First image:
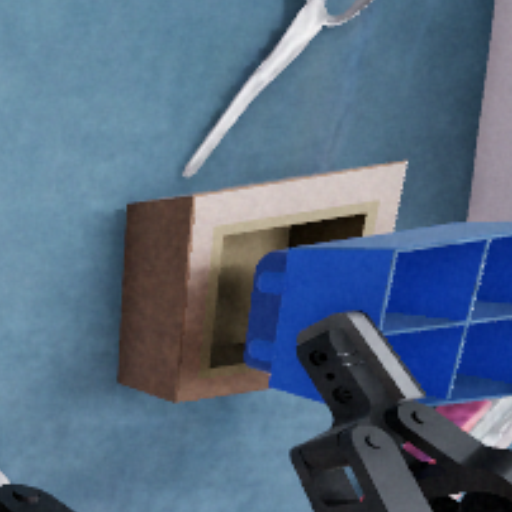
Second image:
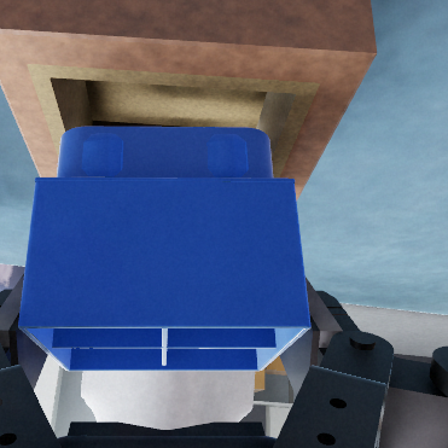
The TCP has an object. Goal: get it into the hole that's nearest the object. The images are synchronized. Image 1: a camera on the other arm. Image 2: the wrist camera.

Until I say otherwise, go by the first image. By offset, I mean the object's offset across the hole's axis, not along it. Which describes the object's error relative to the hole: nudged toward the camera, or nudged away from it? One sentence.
It's nudged away from the camera.

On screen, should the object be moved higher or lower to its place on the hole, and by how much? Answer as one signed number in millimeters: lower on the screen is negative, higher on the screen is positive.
+3.9 mm

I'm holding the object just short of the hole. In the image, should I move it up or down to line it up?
up

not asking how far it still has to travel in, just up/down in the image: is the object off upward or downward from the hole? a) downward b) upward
a

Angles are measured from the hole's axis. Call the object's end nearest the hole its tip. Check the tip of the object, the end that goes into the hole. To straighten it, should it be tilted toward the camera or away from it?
Toward the camera
